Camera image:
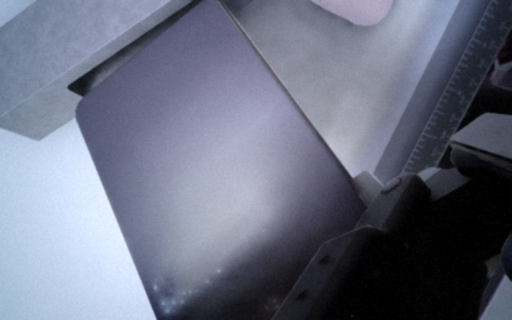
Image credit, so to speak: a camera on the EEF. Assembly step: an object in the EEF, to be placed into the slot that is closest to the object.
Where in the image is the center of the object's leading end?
x=147, y=56

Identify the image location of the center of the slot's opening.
x=144, y=47

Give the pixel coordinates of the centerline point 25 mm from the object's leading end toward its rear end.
x=169, y=96

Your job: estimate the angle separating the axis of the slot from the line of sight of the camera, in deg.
50

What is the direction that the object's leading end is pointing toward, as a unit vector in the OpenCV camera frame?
[-0.46, -0.74, 0.49]

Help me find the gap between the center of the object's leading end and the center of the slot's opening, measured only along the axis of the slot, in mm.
8.5

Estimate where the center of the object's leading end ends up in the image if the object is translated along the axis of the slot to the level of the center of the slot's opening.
x=142, y=41

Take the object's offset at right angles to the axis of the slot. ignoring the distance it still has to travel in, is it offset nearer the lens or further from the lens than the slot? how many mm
nearer the lens, 4.1 mm

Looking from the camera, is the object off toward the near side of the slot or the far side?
Near side

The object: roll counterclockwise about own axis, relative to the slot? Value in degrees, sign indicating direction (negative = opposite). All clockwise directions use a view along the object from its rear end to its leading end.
-2

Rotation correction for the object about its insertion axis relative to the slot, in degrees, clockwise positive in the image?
-2

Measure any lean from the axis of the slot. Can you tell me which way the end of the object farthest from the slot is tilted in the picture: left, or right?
Right

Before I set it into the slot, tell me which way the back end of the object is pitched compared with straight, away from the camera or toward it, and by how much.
Toward the camera by 7°

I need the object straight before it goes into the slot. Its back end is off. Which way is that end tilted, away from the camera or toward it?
Toward the camera.

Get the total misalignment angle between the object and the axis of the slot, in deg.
10
